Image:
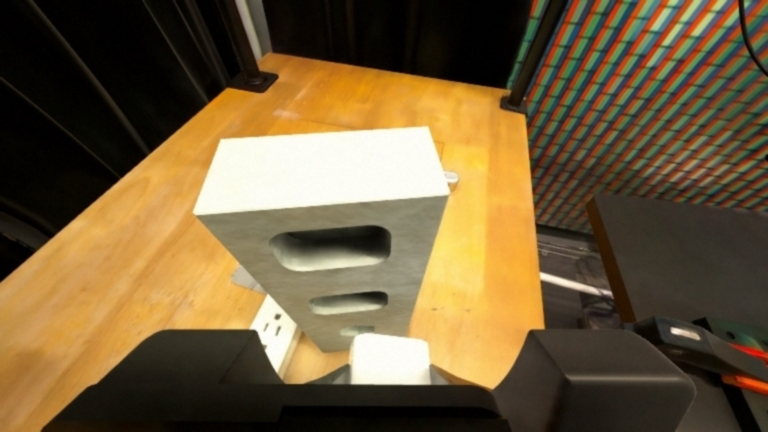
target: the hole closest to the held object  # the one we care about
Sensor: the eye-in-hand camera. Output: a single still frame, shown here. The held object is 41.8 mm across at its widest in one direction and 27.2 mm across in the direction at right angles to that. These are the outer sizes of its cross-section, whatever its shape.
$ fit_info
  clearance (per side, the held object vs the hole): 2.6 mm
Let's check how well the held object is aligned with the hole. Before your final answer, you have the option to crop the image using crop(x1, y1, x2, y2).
crop(240, 162, 510, 432)
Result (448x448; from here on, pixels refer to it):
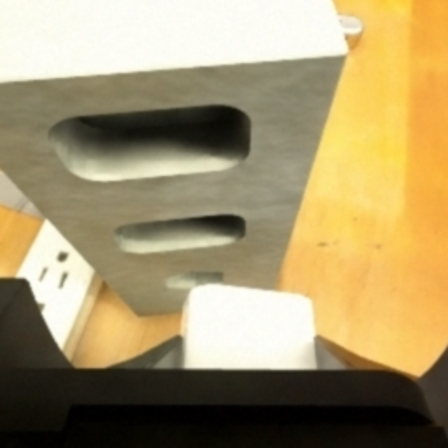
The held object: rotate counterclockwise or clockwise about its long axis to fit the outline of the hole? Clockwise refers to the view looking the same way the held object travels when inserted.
counterclockwise
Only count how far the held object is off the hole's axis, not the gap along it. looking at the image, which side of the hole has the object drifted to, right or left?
right
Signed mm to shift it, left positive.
21.1 mm
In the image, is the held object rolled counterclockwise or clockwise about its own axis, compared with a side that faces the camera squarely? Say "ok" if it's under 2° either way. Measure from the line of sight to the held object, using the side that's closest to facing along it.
clockwise
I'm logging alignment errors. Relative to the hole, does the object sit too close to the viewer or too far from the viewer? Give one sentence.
It sits too far from the viewer.
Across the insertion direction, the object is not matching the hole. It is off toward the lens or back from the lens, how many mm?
Back from the lens, 3.5 mm.
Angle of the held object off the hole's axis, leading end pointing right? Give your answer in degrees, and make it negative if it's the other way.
7
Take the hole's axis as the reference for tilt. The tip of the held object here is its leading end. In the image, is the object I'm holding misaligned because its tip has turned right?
Yes
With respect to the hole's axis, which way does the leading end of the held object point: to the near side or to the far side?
far side
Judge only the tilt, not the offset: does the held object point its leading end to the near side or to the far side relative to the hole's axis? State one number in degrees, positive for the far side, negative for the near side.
10
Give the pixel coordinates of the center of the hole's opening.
[181, 235]
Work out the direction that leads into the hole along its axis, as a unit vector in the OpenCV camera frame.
[-0.11, -0.80, 0.59]
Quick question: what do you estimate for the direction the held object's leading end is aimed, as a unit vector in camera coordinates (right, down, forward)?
[0.01, -0.69, 0.72]
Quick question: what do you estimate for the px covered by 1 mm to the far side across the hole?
0.9
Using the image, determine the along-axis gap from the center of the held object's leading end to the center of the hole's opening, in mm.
25.1
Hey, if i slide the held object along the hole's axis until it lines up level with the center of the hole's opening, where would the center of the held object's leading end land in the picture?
[238, 232]
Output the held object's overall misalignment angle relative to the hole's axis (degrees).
12
